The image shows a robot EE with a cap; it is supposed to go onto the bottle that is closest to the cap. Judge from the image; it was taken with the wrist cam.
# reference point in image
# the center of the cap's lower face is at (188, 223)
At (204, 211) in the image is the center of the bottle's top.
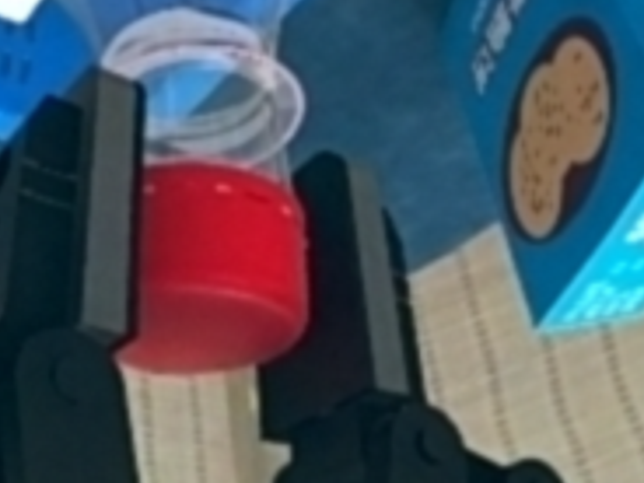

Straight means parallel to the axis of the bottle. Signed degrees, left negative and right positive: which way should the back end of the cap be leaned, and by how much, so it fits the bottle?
+5°
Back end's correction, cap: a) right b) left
a
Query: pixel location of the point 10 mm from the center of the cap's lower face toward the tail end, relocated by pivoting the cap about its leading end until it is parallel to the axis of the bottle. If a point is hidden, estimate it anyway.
(195, 287)
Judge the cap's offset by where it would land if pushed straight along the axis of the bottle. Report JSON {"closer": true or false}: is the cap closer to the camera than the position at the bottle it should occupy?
{"closer": true}
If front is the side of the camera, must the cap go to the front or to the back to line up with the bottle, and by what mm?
To the back, 3 mm.
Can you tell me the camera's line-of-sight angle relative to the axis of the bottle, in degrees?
58
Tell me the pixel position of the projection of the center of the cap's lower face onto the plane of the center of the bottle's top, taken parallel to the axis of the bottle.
(186, 201)
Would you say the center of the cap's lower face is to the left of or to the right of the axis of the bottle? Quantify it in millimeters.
2 mm left
